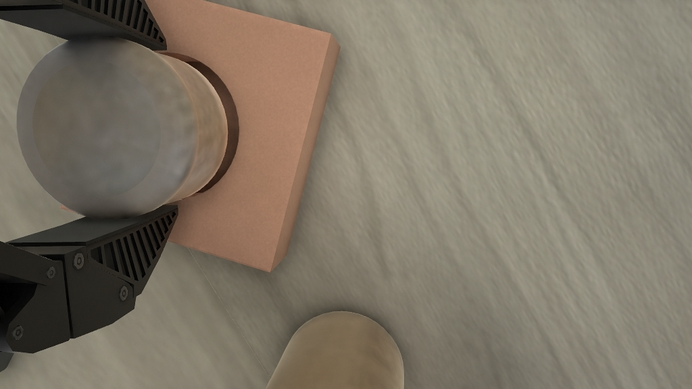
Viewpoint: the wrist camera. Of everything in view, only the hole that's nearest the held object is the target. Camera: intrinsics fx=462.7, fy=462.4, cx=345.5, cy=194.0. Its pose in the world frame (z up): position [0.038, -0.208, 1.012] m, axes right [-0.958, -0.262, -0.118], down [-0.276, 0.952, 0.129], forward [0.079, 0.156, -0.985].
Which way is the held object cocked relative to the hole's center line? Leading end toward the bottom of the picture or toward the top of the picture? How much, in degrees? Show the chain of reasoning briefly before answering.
Leading end at (158, 130)
30 mm back along its center line: (118, 130)
If it were straight, that would be at (117, 129)
The difference has a component of 0.7 px toward the bottom of the picture
At about 2.66 px/mm, that's 0.7 / 2.66 = 0.3 mm
Its back end leans asin(0.3 / 30) = 1° that way, so its leading end points toward the top of the picture
=> Up, 1°
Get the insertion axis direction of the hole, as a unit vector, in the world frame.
[0.00, 0.00, -1.00]
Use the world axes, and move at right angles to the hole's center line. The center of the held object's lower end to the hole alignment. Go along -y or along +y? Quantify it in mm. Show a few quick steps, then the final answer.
Move toward the bottom of the picture ≈ -1.1 mm, along [-0.24, 0.97, 0.00]
Move to the far side ≈ -0.9 mm, along [0.97, 0.24, 0.00]
y: -1.1 × 0.97 + -0.9 × 0.24 = -1.3 mm
=> -y, 1.3 mm
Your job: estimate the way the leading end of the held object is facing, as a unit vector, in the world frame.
[0.02, 0.00, -1.00]
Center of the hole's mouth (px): (168, 127)
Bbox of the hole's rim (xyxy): [100, 52, 239, 199]
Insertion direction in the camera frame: [0.12, -0.13, 0.98]
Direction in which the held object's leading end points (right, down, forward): [0.10, -0.14, 0.99]
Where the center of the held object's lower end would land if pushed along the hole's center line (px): (166, 130)
